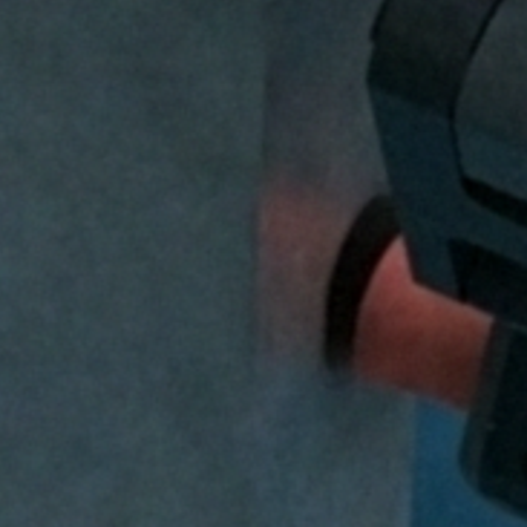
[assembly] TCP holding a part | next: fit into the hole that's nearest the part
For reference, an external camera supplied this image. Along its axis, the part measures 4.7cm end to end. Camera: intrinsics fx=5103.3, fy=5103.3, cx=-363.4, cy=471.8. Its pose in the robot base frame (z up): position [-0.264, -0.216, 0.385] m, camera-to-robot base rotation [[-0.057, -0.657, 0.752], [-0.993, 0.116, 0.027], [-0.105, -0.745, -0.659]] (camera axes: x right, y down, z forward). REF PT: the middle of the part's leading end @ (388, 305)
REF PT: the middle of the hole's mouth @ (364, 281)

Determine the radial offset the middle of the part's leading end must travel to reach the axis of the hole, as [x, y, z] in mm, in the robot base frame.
[0.0, 0.0, 2.1]
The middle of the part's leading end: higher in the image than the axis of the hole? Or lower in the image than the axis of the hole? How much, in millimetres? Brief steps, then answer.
Leading end at (388, 305), hole at (364, 281)
Gap along the axis ≈ 2.6 mm
Pushed straight in, it lands at (364, 298)
Its miss has a component of 15.7 px down in the image
Scale that way ≈ 10.33 px/mm
Offset = 15.7 / 10.33 = 1.5 mm
=> 1.5 mm lower
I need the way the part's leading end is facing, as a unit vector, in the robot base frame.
[0.59, 0.81, 0.05]
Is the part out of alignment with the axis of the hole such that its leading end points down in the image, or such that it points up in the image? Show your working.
Leading end at (388, 305)
10 mm back along its center line: (483, 338)
If it were straight, that would be at (484, 332)
The difference has a component of 5.7 px down in the image
At about 10.43 px/mm, that's 5.7 / 10.43 = 0.5 mm
Its rear end leans asin(0.5 / 10) = 3° that way, so its leading end points up in the image
=> Up
